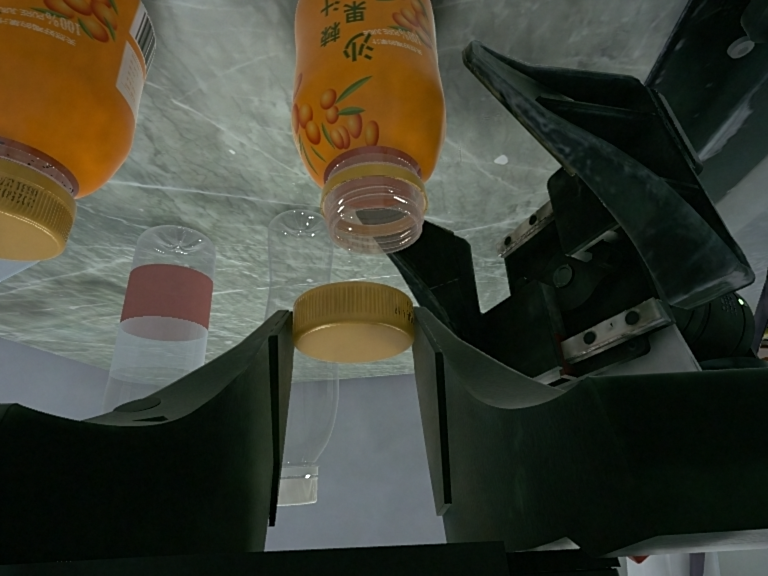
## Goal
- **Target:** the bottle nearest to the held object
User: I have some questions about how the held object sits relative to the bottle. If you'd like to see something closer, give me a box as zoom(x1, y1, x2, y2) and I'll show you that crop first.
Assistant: zoom(210, 180, 430, 400)
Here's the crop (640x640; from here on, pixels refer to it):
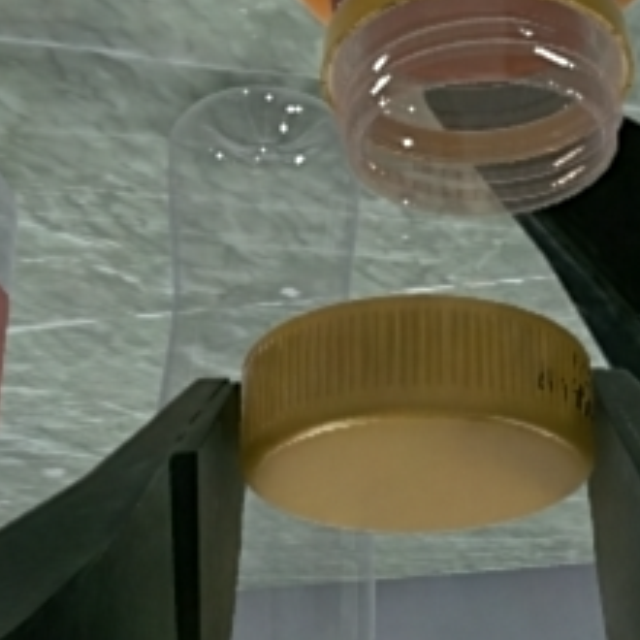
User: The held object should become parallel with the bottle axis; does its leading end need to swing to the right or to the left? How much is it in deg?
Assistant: 0.7 deg left
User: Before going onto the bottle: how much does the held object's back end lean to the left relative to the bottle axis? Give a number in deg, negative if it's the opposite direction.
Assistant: +0.7
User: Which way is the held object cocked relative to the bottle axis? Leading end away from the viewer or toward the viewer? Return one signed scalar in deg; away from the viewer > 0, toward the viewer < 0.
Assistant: +4.2
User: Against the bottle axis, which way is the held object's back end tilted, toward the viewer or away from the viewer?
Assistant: toward
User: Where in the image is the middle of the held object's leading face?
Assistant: [418, 376]
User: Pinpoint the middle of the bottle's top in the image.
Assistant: [481, 153]
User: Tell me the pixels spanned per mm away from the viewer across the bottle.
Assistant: 4.1
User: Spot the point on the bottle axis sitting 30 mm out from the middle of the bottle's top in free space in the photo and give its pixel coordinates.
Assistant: [493, 375]
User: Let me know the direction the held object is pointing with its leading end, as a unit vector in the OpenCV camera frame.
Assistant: [-0.04, -0.88, 0.47]
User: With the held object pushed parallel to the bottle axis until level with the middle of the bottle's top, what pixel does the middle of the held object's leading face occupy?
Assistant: [412, 157]
